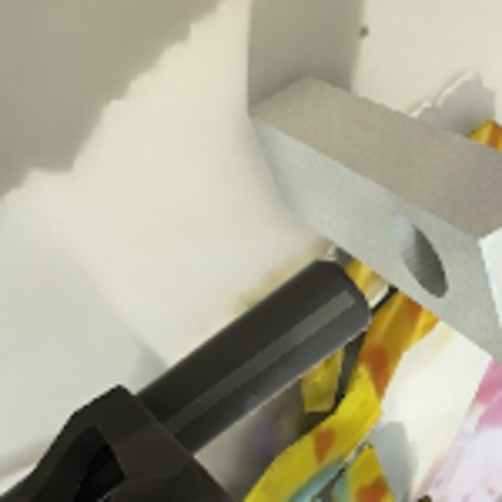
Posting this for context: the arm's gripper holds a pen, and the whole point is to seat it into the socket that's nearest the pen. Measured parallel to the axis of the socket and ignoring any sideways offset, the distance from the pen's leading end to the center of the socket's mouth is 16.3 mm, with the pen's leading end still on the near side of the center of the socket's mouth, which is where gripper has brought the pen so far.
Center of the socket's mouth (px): (418, 257)
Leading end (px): (351, 285)
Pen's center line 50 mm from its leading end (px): (170, 420)
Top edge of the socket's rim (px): (394, 216)
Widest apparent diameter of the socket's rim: 93 px
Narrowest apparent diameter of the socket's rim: 33 px
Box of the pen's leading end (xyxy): [329, 255, 375, 315]
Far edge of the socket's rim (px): (405, 264)
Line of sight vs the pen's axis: 83°
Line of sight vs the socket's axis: 70°
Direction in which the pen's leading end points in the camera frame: [0.80, -0.60, -0.11]
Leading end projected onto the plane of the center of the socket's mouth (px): (415, 247)
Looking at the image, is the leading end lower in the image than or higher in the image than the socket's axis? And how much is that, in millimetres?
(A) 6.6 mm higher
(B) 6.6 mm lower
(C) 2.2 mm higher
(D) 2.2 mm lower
C
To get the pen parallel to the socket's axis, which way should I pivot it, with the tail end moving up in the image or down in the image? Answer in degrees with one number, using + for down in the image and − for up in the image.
-6
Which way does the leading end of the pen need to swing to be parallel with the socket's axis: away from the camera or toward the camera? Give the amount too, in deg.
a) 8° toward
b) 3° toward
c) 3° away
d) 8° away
d
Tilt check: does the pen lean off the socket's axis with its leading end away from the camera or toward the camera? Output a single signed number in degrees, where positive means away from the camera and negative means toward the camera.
-8
